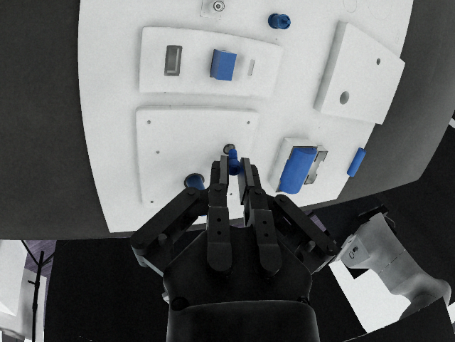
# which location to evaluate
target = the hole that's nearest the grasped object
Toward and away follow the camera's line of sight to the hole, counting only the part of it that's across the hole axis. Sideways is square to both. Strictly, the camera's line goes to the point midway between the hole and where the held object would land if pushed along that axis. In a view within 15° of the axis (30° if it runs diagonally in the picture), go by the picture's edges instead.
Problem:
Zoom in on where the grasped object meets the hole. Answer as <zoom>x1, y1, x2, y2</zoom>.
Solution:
<zoom>200, 110, 300, 210</zoom>
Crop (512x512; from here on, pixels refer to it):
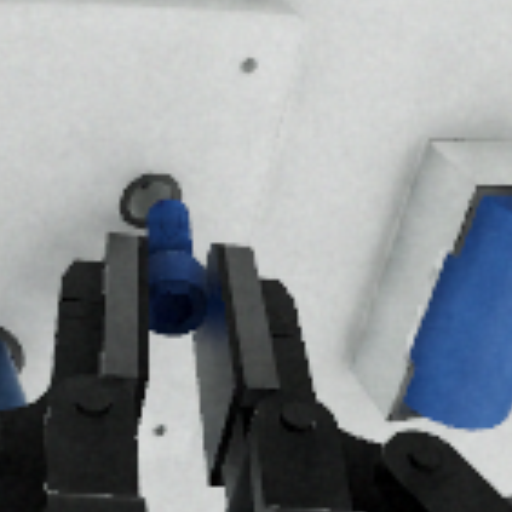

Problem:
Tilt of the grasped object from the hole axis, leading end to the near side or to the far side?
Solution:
Far side

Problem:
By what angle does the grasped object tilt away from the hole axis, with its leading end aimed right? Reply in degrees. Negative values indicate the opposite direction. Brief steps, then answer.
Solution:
Leading end at (168, 215)
20 mm back along its center line: (170, 278)
If it were straight, that would be at (207, 275)
The difference has a component of 32.5 px left
At about 5.72 px/mm, that's 32.5 / 5.72 = 5.7 mm
Its rear end leans asin(5.7 / 20) = 17° that way, so its leading end points right
=> 17

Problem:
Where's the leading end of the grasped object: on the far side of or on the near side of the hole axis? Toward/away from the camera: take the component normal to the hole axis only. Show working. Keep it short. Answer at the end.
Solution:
Leading end at (168, 215), hole at (151, 201)
Gap along the axis ≈ 4.3 mm
Pushed straight in, it lands at (160, 203)
Its miss has a component of 6.7 px to the far side
Scale that way ≈ 4.1 px/mm
Offset = 6.7 / 4.1 = 1.6 mm
=> Far side

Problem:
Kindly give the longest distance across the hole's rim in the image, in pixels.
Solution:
46 px

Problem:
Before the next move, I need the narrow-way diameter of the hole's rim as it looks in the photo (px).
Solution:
36 px

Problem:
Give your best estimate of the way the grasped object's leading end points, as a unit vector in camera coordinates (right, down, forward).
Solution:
[0.00, -0.62, 0.79]
